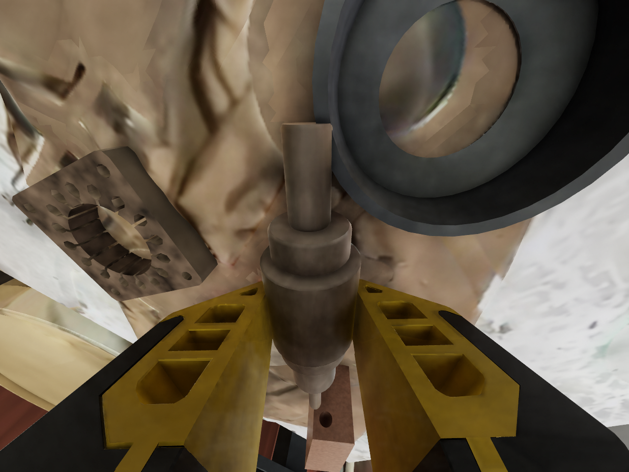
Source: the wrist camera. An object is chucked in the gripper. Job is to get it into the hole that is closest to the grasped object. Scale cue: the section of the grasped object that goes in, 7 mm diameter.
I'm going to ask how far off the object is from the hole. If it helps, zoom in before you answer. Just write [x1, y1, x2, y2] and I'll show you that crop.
[260, 350, 360, 450]
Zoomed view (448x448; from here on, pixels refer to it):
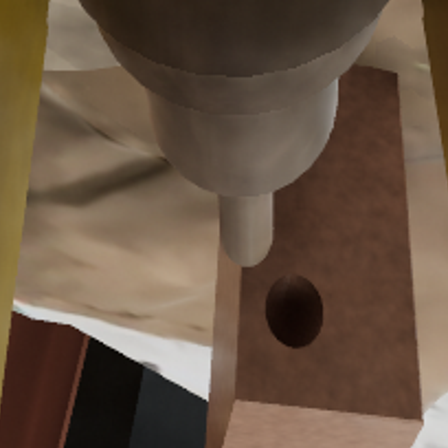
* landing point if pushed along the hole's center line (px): (241, 261)
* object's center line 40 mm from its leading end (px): (241, 54)
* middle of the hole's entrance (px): (294, 310)

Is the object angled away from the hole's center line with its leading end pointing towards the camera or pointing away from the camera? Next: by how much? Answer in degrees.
towards, 0.3°
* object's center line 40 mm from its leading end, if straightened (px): (284, 72)
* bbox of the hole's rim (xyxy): [265, 274, 323, 348]
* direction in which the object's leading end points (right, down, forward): [0.02, 0.87, 0.49]
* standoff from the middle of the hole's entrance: 7.1 mm
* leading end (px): (246, 237)

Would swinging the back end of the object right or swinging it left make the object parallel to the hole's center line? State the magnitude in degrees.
right, 7.3°

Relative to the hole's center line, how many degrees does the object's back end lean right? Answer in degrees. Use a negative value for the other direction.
-7.3

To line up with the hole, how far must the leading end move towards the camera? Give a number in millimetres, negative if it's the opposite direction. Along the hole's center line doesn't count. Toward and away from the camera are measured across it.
2.6

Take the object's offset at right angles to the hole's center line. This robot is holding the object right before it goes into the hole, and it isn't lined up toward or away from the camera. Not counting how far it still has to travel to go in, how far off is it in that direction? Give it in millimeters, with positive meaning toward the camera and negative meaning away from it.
-2.6 mm
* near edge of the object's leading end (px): (238, 267)
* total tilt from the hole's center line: 7.3°
